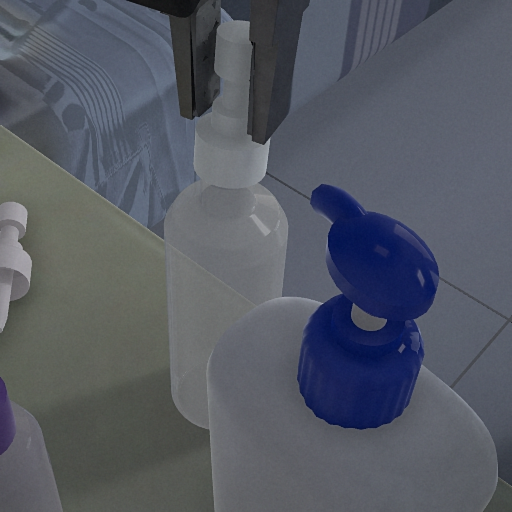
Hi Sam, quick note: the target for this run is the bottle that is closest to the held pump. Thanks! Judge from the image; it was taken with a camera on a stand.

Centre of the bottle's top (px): (227,199)
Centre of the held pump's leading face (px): (229,167)
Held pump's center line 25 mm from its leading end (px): (237,103)
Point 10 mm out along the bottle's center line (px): (227,178)
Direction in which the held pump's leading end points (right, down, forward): [-0.12, 0.77, 0.63]
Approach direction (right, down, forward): [-0.05, 0.68, 0.73]
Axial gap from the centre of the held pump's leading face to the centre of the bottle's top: 14.7 mm
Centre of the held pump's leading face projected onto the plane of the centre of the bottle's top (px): (228,199)
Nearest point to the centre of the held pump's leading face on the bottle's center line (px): (228,168)

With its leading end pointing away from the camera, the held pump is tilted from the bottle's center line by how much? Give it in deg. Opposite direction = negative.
-8

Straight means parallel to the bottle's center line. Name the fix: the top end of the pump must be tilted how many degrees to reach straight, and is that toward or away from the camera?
8 degrees toward the camera

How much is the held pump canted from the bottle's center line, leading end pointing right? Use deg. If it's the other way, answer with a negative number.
-4

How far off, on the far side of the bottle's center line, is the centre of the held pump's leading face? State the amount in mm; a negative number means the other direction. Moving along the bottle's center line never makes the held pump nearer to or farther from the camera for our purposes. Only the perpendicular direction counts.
0.3

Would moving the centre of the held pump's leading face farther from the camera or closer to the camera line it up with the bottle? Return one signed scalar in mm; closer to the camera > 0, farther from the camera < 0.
0.3
